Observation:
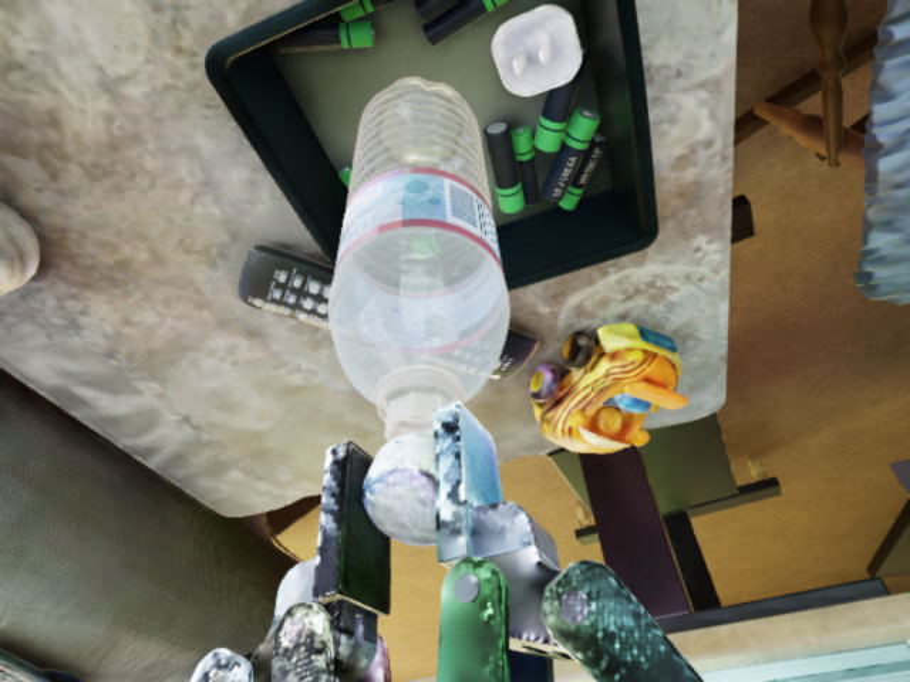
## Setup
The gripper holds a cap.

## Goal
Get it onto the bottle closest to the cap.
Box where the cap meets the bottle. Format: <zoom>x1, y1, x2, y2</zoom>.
<zoom>270, 300, 580, 610</zoom>
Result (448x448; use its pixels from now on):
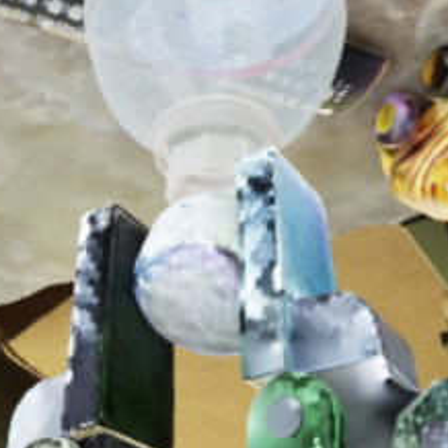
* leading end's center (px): (221,258)
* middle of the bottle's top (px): (217,193)
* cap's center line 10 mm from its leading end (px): (208,294)
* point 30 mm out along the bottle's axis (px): (217,332)

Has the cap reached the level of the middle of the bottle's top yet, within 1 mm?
no
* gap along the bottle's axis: 22.5 mm
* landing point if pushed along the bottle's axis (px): (220,154)
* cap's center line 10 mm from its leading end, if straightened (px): (222,311)

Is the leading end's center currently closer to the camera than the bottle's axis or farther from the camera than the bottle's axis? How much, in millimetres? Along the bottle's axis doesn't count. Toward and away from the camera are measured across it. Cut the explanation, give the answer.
13.4 mm closer

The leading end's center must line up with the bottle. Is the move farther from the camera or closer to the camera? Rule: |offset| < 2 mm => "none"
farther

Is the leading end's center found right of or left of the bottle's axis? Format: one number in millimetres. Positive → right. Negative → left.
0.8

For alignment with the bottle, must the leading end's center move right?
no

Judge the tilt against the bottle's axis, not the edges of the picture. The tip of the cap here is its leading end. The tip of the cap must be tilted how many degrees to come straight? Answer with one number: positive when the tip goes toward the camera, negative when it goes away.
+24°

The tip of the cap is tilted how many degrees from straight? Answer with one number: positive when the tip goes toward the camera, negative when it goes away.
-24°
